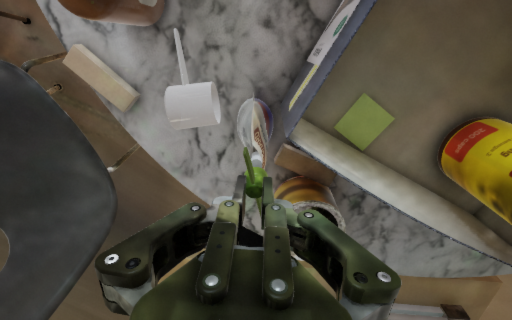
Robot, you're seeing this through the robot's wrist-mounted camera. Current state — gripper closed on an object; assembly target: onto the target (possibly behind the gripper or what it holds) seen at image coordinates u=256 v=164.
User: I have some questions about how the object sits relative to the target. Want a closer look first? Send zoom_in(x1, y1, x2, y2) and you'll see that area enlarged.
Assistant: zoom_in(210, 140, 310, 240)
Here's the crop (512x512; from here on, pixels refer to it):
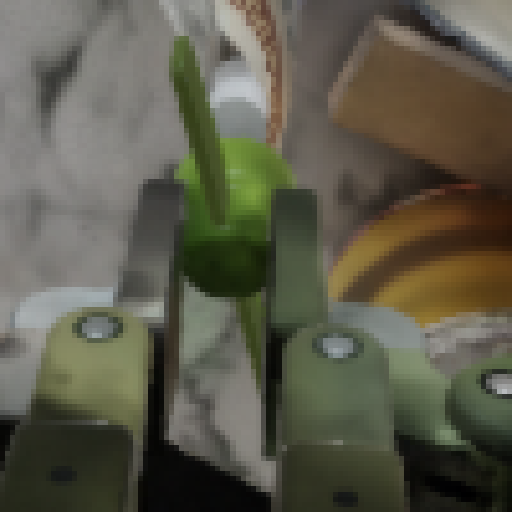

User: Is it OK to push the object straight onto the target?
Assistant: No. Swing the object's tail end 11° closer to the camera, pivoting on its leading end. Move the object 5 mm closer to the camera. Then push it straight on.

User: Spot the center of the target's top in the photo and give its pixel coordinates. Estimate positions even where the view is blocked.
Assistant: [236, 127]

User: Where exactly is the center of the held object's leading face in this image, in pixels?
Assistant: [236, 176]

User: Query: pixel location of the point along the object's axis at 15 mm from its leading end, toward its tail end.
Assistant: [231, 243]

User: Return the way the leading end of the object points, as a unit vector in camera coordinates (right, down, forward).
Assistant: [0.04, -0.58, 0.82]

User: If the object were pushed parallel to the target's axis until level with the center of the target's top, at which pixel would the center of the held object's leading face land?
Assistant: [237, 154]

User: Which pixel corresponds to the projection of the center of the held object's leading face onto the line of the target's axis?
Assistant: [234, 149]

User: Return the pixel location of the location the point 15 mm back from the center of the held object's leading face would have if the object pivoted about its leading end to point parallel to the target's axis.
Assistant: [232, 226]
